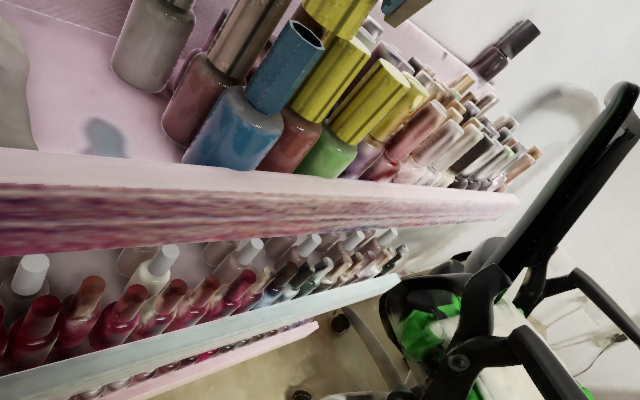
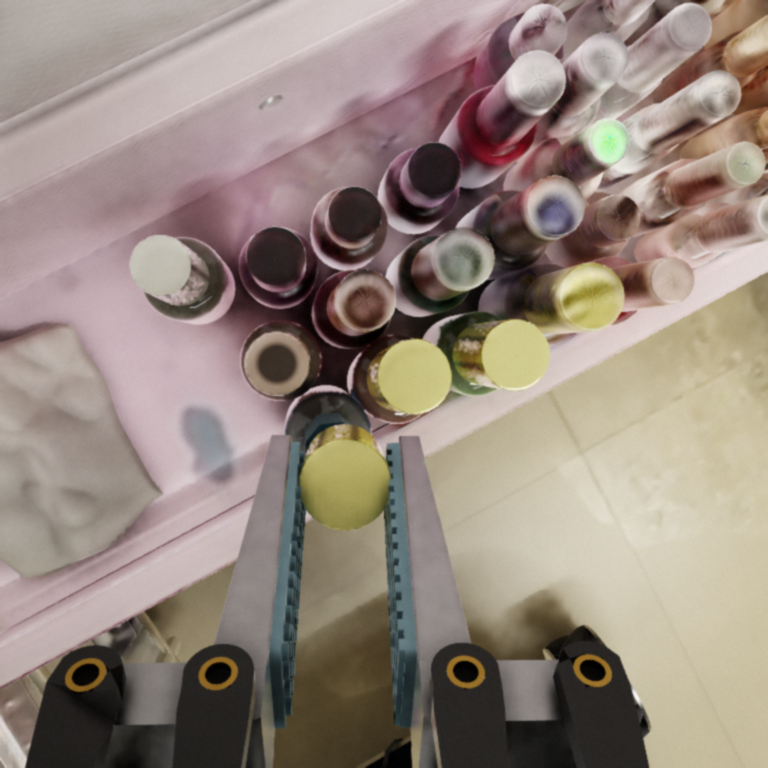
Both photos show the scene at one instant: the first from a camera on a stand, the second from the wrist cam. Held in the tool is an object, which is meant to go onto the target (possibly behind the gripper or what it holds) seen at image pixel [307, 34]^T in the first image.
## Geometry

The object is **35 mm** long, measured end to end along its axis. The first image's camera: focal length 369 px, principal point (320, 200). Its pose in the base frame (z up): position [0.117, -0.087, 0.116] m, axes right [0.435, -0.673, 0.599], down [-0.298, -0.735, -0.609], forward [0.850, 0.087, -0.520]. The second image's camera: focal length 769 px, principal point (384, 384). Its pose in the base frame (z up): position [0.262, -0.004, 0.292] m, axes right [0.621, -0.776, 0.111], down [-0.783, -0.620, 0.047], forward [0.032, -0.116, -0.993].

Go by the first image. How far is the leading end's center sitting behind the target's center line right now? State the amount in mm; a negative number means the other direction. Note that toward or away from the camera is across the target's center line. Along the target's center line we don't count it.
-1.6

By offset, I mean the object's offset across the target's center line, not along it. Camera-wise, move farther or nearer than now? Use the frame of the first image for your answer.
Farther
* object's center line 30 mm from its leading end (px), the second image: (345, 481)
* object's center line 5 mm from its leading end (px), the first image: (335, 8)
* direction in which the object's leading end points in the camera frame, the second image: [-0.06, -0.03, 1.00]
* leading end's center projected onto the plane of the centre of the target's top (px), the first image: (313, 41)
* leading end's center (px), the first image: (327, 21)

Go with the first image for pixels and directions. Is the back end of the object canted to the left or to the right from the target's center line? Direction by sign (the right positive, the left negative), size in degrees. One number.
-3.2

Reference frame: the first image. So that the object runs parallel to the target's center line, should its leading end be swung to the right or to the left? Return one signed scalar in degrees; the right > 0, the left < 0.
-3.2
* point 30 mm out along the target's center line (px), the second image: (339, 467)
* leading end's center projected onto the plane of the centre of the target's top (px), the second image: (342, 458)
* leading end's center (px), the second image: (344, 463)
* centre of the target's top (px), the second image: (334, 450)
